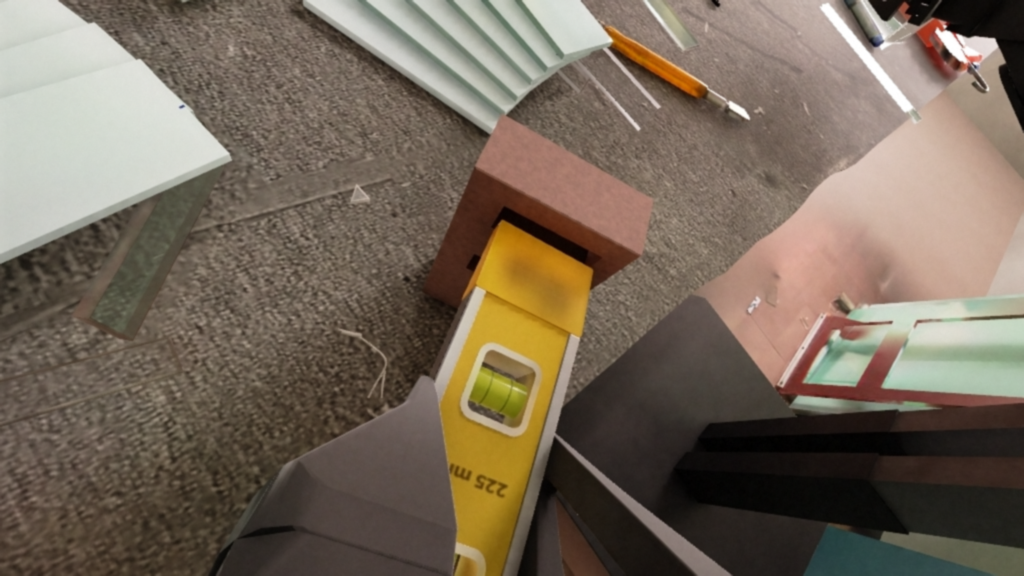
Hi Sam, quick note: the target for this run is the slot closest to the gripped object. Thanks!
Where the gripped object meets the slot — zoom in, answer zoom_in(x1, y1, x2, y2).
zoom_in(400, 156, 820, 576)
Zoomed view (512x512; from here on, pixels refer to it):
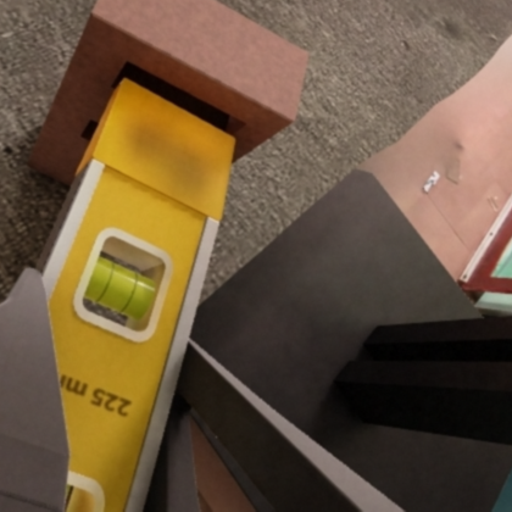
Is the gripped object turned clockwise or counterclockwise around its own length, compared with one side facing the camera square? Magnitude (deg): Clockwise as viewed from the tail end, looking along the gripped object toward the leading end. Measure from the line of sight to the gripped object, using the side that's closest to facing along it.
Clockwise, 16.5 degrees
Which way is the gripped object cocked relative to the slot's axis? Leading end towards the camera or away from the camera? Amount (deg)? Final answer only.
Away, 0.1 degrees
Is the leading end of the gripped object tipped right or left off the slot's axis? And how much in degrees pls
0.0 degrees
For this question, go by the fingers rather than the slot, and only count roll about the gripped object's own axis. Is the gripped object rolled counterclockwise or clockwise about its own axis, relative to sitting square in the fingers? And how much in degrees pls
Counterclockwise, 2.4 degrees
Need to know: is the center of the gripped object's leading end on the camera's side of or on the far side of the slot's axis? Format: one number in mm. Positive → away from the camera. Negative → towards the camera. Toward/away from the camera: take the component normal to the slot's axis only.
-3
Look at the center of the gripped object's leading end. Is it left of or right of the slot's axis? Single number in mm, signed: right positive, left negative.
0
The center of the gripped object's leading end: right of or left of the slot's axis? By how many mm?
0 mm
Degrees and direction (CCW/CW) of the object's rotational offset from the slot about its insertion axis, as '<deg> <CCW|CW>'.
2.4 CW
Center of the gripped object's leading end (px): x=175, y=113
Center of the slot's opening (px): x=177, y=104
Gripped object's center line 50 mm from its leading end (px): x=121, y=266
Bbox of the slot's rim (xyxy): [110, 60, 246, 143]
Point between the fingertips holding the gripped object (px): x=98, y=322
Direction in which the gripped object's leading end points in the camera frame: [0.31, -0.83, 0.46]
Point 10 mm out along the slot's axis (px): x=168, y=130
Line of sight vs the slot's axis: 55.1 degrees
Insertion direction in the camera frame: [0.31, -0.83, 0.46]
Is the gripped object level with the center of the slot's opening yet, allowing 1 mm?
No
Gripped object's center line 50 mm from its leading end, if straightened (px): x=121, y=266
